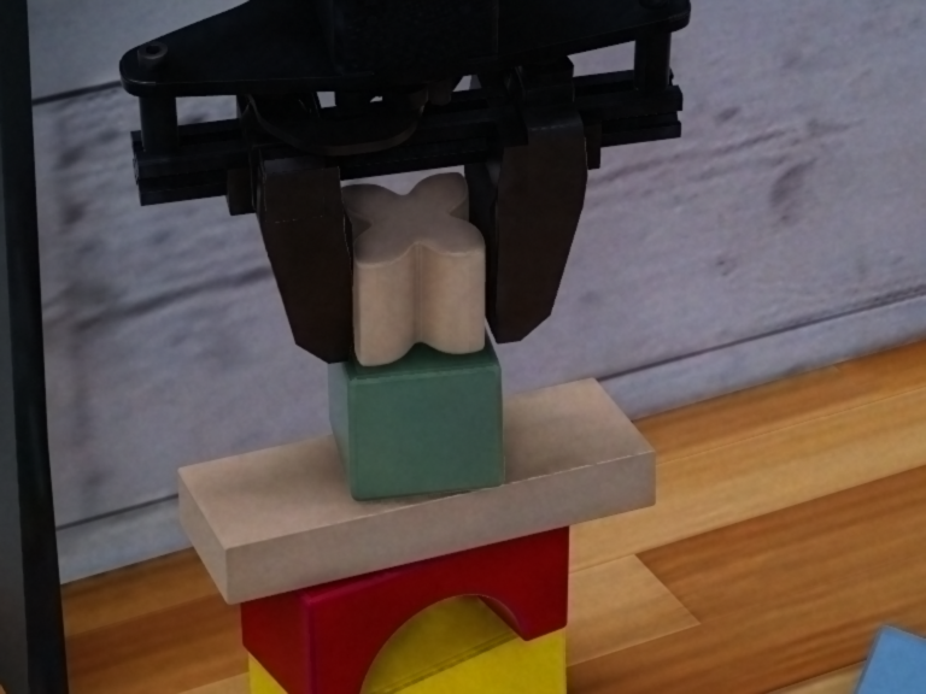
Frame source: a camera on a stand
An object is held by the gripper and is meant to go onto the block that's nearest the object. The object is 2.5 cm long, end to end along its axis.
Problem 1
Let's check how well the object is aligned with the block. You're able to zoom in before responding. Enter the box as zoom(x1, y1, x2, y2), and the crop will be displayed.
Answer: zoom(240, 160, 530, 450)
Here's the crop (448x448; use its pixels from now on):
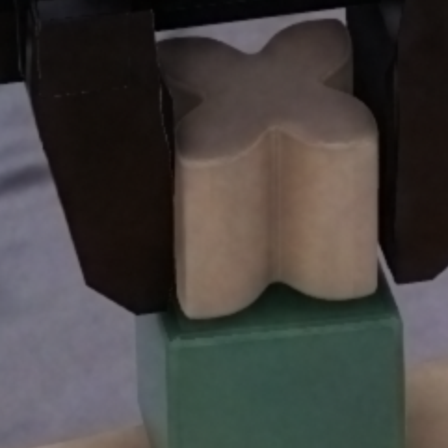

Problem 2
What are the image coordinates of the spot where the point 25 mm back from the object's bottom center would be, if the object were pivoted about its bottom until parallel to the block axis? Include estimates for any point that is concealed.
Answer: (261, 68)

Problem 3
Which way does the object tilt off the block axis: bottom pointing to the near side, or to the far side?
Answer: Far side

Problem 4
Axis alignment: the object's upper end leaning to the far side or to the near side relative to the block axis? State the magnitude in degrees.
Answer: Near side, 10°

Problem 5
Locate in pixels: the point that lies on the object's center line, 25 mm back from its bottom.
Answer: (263, 87)

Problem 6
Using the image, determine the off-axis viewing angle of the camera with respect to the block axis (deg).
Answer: 59°

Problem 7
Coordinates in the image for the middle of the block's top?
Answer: (263, 265)

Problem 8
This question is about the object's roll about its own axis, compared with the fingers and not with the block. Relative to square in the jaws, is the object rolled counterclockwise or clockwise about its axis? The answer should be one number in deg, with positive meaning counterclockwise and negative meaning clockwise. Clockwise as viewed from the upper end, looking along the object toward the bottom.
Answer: -1

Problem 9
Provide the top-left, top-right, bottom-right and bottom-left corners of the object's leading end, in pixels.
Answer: (151, 195), (344, 173), (382, 301), (183, 325)

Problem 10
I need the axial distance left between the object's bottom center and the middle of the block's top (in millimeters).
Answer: 2.4 mm

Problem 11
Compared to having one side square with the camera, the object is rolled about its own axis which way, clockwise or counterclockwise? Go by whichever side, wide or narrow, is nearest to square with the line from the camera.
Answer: Counterclockwise

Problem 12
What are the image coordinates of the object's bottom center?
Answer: (265, 247)

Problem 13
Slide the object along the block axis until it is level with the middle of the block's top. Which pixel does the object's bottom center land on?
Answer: (265, 264)

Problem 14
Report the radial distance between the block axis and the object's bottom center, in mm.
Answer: 0.3 mm
